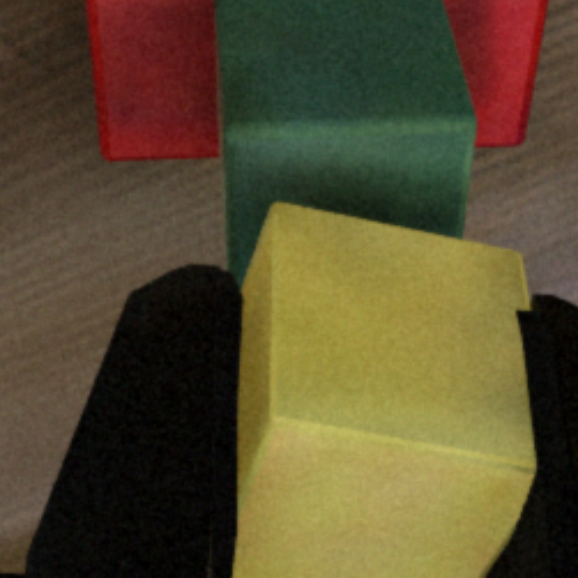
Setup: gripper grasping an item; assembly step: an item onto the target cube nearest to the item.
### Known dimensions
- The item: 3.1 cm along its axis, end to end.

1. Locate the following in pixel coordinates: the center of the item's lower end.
[359, 312]

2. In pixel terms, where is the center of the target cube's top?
[347, 223]

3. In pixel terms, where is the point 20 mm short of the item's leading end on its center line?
[365, 449]

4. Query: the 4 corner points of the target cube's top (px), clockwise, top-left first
[222, 130], [481, 119], [456, 305], [229, 316]

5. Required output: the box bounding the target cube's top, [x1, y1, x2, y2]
[222, 119, 481, 316]

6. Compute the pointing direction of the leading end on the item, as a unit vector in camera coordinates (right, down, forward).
[0.01, -0.73, 0.68]

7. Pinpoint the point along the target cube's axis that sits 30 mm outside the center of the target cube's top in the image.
[378, 412]

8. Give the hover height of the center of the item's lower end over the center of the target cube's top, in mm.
11.7

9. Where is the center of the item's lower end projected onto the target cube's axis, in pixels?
[358, 291]

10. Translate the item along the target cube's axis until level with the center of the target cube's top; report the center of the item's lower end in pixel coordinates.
[349, 244]

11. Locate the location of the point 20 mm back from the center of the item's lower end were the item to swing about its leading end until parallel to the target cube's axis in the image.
[381, 445]

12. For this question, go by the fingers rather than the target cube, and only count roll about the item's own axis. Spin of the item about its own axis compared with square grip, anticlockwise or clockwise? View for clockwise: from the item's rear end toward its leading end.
clockwise

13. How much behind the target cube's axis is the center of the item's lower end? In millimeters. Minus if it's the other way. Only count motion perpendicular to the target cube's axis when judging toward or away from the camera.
3.4

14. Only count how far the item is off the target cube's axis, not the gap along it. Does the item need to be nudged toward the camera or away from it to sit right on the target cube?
Toward it

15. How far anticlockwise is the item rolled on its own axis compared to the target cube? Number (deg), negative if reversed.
-15

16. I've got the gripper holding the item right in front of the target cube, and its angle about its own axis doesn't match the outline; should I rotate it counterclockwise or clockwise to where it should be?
Rotate it 15° counterclockwise.

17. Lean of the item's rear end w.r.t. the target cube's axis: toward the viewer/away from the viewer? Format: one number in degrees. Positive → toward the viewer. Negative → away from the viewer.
-1

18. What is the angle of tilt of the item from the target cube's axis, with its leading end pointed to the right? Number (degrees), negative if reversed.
5

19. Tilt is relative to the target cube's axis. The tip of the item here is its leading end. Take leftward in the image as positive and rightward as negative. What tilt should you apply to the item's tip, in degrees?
5°
